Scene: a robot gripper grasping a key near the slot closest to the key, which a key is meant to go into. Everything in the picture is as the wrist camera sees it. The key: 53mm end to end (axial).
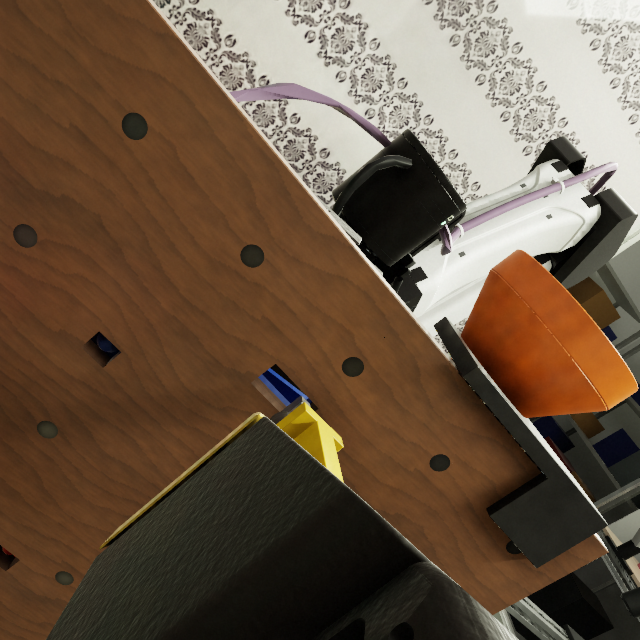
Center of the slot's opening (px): [285, 395]
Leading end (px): [283, 417]
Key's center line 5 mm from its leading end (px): [283, 427]
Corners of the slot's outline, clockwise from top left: [251, 382], [275, 364], [318, 408], [294, 425]
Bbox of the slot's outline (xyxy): [251, 364, 318, 425]
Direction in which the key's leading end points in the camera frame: [-0.11, -0.36, 0.93]
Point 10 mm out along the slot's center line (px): [281, 414]
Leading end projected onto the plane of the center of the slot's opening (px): [285, 404]

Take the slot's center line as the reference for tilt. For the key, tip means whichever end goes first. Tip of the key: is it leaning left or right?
Left.

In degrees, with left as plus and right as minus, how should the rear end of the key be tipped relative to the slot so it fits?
+7.1°

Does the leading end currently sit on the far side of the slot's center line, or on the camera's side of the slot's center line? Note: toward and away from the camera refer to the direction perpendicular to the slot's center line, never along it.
Far side

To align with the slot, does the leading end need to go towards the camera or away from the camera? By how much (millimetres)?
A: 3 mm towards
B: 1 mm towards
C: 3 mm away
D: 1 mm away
A
